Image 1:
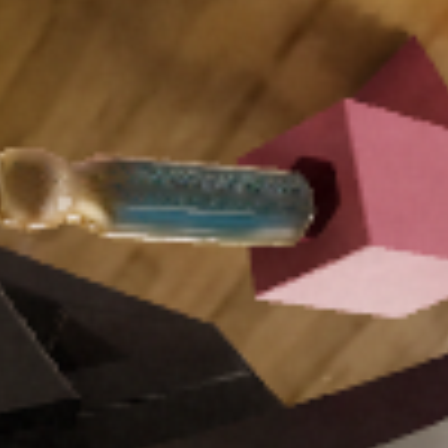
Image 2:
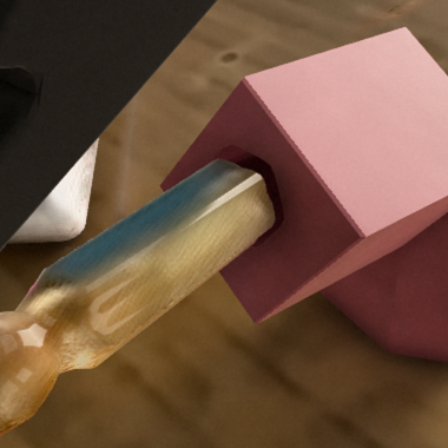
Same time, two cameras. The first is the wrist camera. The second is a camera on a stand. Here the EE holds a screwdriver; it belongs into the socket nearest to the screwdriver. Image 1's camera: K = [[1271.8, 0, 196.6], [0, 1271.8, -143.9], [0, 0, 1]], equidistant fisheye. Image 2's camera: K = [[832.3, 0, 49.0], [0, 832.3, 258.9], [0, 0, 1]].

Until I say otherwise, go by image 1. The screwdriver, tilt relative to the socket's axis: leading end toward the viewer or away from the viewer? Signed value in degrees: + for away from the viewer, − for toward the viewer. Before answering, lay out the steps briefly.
If it were straight, the screwdriver would be seen about 46° from end-on
It's seen about 53° from end-on
Its tail end leans 53 - 46 = 7° away from the viewer, so its leading end points toward the viewer
Answer: -7
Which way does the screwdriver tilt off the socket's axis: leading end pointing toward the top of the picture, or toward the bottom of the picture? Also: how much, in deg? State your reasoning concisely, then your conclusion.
Leading end at (300, 208)
50 mm back along its center line: (31, 189)
If it were straight, that would be at (59, 153)
The difference has a component of 42.2 px toward the bottom of the picture
At about 6.68 px/mm, that's 42.2 / 6.68 = 6.3 mm
Its tail end leans asin(6.3 / 50) = 7° that way, so its leading end points toward the top of the picture
Answer: Up, 7°
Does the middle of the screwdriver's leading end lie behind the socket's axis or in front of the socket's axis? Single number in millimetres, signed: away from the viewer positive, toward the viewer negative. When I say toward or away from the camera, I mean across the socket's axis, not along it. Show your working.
Image 1: leading end at (300, 208), socket at (307, 197)
Image 2: leading end at (244, 194), socket at (241, 196)
Let g be the gap along the axis, d the offset away from image 1's camera, and s the offset downward in image 1
s ≈ 2.1 mm
In image 1 it looks 0.7 mm out along the axis: 0.71 g + 0.7 d = 0.7
In image 2 it looks -0.1 mm across the axis (down is positive): 0.98 d + 0.2 s = -0.1
Solving: g = 1.5 mm, d = -0.5 mm
Answer: -0.5
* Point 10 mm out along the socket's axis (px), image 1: (265, 188)
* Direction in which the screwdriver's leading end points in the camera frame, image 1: [0.85, 0.20, 0.49]
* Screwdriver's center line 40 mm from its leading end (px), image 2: (58, 326)
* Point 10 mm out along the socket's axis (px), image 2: (194, 216)
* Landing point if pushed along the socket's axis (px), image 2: (251, 191)
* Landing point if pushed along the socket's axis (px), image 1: (306, 210)
